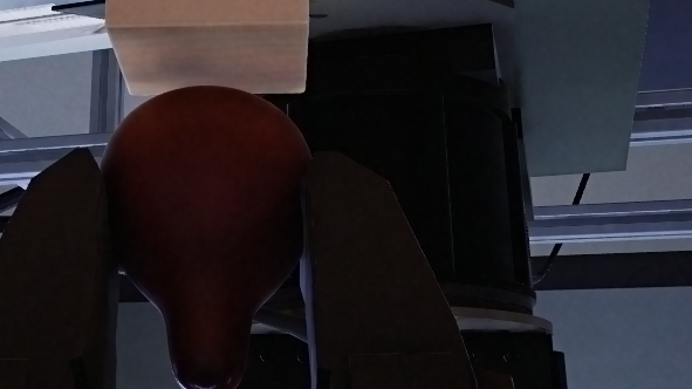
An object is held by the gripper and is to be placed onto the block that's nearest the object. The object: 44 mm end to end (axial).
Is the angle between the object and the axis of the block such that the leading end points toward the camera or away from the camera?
away
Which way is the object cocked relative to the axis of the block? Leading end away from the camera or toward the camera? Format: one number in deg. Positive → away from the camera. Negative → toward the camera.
20.9
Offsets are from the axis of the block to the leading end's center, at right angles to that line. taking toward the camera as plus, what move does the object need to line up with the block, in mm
+3.4 mm
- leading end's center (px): (206, 129)
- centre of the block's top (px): (211, 63)
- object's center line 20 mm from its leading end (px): (207, 239)
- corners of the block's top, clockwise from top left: (102, 27), (310, 23), (306, 94), (127, 96)
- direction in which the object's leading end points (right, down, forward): [0.03, -0.74, 0.67]
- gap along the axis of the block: 9.6 mm
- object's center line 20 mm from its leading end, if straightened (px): (205, 259)
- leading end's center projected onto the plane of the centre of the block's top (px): (206, 70)
